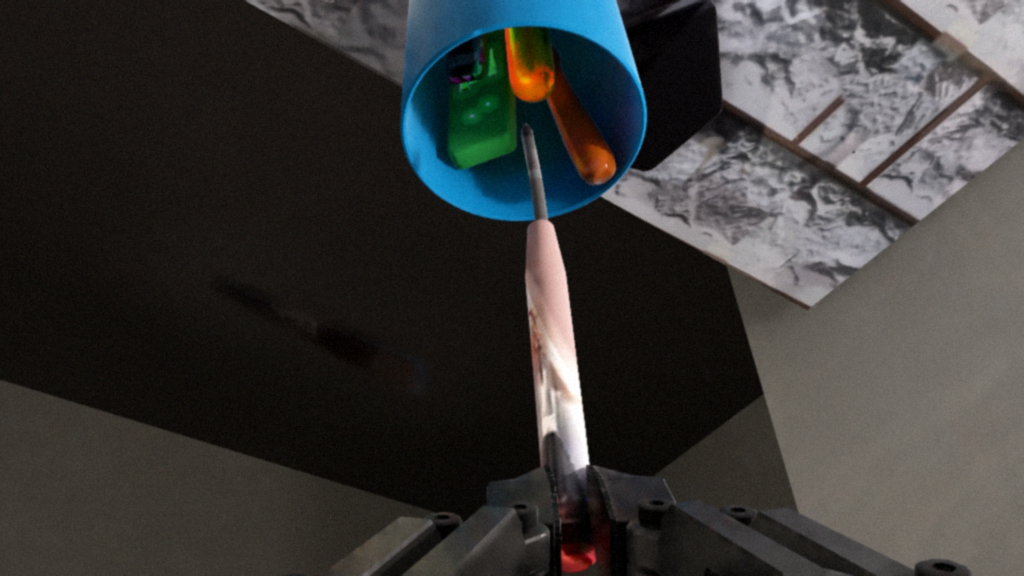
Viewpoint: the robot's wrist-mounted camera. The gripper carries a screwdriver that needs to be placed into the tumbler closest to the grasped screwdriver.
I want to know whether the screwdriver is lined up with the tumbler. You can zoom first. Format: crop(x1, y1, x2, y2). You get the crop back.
crop(380, 0, 840, 460)
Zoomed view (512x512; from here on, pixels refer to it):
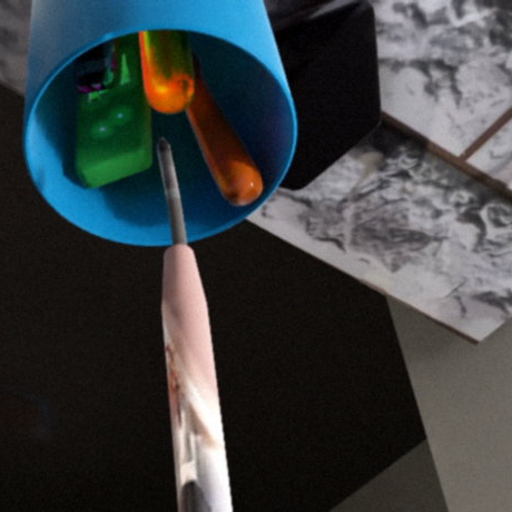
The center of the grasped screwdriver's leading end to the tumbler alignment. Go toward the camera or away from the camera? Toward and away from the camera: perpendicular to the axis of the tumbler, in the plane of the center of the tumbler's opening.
away
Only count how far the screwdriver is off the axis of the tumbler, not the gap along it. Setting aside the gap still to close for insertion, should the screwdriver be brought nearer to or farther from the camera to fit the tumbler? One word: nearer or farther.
farther
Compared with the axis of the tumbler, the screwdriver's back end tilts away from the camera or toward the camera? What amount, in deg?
toward, 1 degree
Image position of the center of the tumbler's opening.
(160, 145)
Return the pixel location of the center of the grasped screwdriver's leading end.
(162, 138)
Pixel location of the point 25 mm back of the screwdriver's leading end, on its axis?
(167, 190)
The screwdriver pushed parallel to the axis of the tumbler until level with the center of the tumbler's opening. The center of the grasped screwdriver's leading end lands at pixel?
(161, 134)
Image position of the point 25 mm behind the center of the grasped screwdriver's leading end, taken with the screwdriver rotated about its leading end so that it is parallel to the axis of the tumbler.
(167, 191)
